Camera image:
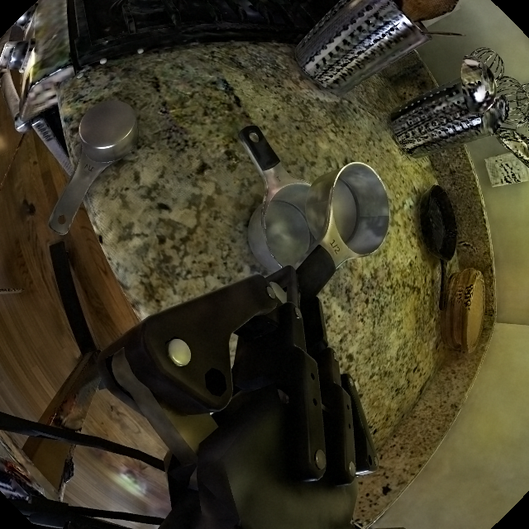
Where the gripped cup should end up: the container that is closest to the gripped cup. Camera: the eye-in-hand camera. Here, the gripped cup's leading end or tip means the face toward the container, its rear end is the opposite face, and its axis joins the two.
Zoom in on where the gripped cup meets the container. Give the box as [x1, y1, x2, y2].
[210, 120, 400, 310]
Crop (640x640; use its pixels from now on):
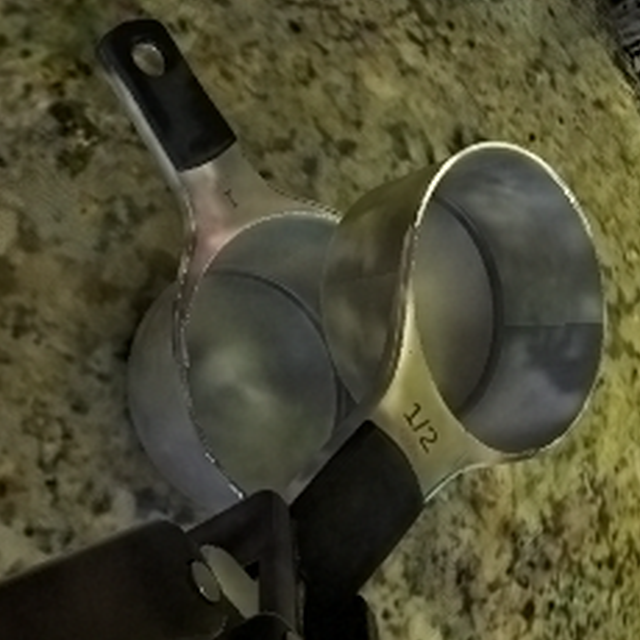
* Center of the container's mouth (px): (328, 366)
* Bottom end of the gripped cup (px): (416, 307)
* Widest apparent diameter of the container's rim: 316 px
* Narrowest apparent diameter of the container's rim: 251 px
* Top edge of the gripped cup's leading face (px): (390, 184)
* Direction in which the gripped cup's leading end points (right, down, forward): [-0.47, -0.11, 0.88]
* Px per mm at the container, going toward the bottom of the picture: 3.8
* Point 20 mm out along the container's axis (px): (377, 354)
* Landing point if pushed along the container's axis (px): (365, 323)
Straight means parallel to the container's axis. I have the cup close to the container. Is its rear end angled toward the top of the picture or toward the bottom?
Bottom
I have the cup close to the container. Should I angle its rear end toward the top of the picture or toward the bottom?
Top
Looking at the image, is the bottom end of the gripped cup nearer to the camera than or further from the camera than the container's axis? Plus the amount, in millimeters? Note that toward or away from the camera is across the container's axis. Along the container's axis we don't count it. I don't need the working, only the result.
16.5 mm further
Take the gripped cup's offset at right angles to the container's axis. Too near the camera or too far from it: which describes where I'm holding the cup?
Too far from it.
